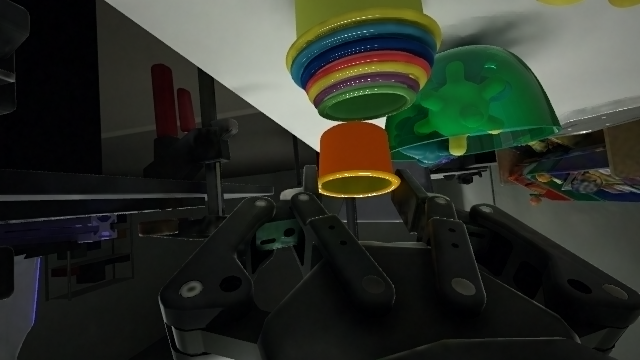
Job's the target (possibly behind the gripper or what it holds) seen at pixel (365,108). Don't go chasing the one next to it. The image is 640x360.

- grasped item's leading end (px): (353, 135)
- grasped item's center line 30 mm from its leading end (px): (355, 181)
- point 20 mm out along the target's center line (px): (369, 143)
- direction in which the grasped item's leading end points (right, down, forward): [-0.01, -0.95, 0.30]
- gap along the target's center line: 10.8 mm
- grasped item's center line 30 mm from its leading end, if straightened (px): (358, 182)
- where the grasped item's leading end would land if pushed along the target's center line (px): (351, 118)

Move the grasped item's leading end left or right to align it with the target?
right

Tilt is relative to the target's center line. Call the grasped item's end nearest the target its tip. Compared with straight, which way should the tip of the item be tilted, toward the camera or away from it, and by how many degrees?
Toward the camera, 14°

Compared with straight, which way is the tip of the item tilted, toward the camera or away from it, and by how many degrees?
Away from the camera, 14°

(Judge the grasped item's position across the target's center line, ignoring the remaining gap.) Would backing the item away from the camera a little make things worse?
Yes

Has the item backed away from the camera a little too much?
Yes

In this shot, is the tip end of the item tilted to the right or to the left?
It's tilted to the right.

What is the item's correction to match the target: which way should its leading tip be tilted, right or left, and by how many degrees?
Left, 2 degrees
